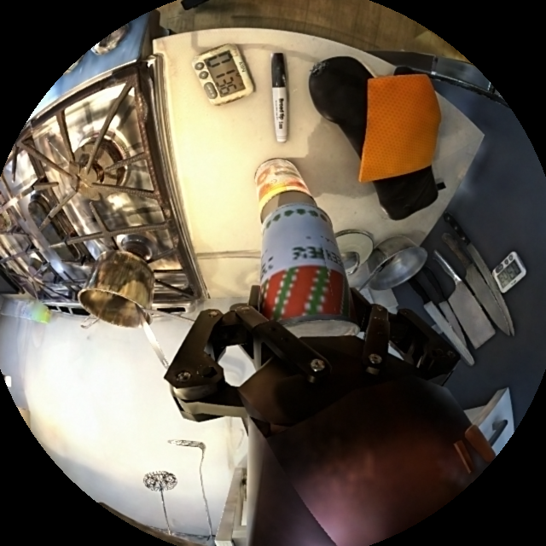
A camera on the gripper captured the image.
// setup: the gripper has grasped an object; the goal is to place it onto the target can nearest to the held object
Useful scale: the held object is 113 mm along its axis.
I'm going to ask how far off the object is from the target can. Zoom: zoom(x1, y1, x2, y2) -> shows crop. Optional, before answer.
zoom(160, 90, 420, 350)
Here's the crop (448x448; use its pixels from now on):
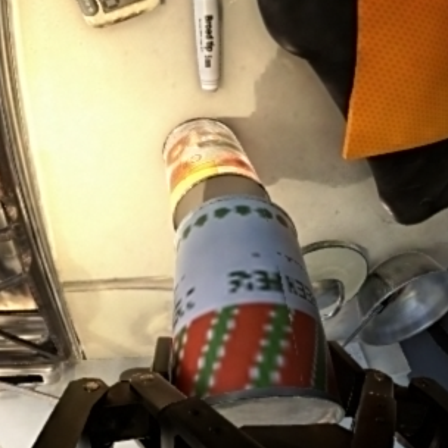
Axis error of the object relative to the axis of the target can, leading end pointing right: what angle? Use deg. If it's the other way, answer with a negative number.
7
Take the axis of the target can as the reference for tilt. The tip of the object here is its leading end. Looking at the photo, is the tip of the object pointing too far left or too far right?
It's pointing too far right.
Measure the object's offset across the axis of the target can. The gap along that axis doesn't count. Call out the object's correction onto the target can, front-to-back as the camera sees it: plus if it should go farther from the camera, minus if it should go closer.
+16.1 mm
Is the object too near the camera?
Yes
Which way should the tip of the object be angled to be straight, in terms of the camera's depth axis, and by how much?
Toward the camera, 3°
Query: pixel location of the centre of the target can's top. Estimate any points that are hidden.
(223, 217)
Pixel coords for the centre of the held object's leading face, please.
(236, 245)
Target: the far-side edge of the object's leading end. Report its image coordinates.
(248, 284)
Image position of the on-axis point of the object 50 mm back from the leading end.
(244, 310)
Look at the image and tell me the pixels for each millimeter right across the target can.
1.4
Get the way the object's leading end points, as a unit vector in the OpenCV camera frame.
[0.00, -0.80, 0.60]
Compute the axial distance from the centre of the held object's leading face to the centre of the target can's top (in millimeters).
48.9 mm
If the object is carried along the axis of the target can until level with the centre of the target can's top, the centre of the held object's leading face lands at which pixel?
(220, 199)
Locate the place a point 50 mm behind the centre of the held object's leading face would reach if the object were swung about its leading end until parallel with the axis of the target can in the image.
(257, 310)
